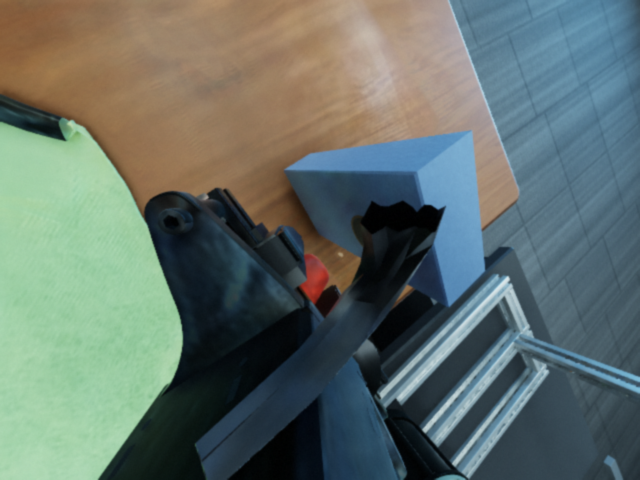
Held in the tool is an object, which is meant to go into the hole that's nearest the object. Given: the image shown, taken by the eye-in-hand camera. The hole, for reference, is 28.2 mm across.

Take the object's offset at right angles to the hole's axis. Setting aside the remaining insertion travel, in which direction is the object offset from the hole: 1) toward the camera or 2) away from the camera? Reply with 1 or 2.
2
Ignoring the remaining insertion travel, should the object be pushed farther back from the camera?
No.
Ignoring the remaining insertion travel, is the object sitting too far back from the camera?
Yes.
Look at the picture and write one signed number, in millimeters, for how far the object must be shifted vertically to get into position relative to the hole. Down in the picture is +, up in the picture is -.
+7 mm
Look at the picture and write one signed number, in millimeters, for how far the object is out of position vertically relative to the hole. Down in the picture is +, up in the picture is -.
-7 mm
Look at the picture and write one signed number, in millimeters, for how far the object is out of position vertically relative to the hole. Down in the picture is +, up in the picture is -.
-7 mm
